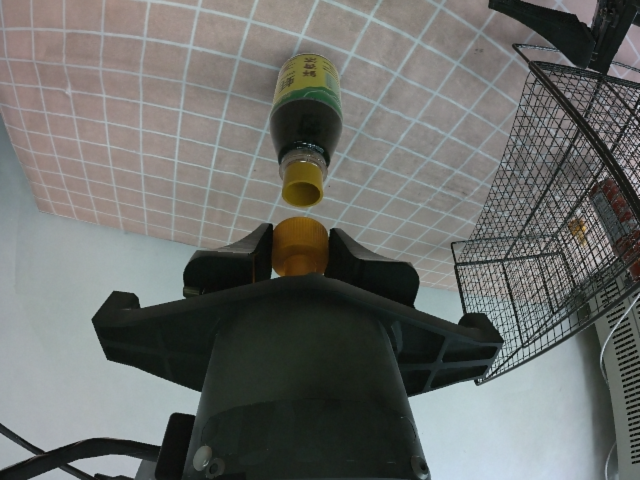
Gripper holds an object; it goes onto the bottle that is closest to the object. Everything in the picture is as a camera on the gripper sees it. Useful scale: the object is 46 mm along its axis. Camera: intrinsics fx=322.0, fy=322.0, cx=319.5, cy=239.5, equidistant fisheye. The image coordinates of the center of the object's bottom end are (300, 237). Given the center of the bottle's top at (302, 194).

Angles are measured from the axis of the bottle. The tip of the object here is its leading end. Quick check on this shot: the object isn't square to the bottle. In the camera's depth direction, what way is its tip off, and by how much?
Away from the camera, 13°

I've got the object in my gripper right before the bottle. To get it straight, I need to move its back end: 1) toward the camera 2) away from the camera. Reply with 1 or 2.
2

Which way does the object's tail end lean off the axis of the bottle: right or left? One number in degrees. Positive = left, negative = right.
-1

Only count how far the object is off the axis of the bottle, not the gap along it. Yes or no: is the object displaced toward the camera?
No

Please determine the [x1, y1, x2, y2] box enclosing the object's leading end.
[272, 216, 328, 257]

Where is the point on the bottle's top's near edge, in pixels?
(303, 179)

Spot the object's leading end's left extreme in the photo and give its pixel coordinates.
(271, 236)

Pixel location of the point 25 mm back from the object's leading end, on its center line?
(299, 272)

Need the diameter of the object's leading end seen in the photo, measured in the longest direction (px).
56 px

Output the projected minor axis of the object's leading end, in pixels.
41 px

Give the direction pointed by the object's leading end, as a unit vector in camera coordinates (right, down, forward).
[-0.03, -0.69, 0.72]

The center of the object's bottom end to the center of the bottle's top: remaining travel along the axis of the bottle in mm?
30.4 mm
